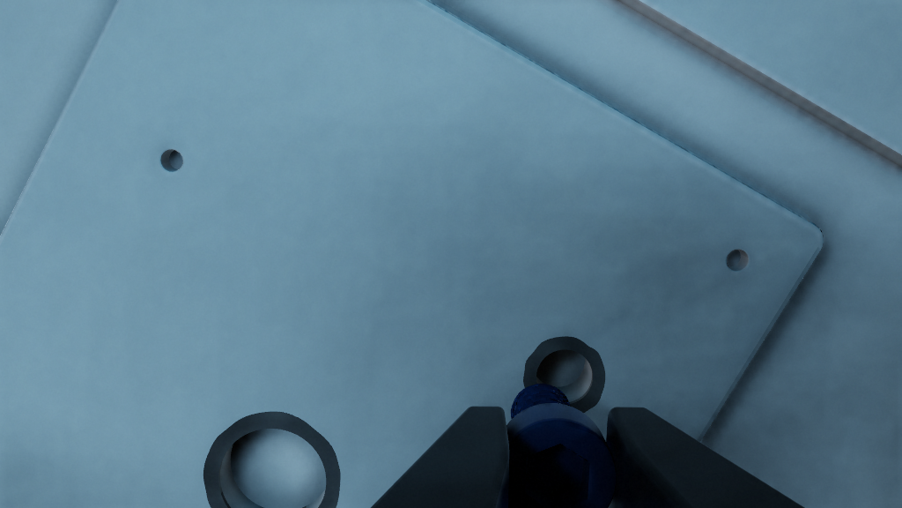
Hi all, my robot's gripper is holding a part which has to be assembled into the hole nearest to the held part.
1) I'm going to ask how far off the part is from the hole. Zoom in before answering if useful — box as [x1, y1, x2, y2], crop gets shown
[390, 268, 630, 508]
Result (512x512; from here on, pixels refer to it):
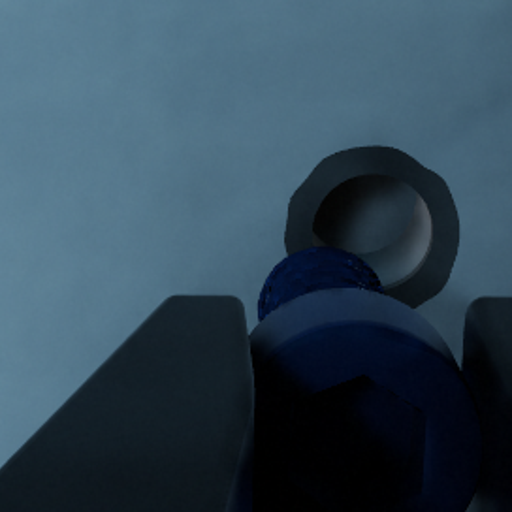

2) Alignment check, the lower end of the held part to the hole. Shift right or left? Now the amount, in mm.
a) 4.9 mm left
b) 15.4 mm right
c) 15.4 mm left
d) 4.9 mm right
d

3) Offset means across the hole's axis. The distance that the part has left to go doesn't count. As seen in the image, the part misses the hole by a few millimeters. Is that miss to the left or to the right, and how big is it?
To the left, 4.9 mm

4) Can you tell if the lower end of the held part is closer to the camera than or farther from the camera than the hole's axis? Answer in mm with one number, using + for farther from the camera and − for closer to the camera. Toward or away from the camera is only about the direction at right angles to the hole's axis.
-2.0

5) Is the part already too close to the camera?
Yes
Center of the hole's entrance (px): [372, 232]
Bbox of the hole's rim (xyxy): [313, 174, 433, 290]
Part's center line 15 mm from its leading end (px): [339, 369]
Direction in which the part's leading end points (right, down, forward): [0.03, -0.07, 1.00]

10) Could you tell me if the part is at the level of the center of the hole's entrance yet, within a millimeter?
No
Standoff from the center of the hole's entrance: 18.8 mm
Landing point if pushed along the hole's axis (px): [300, 229]
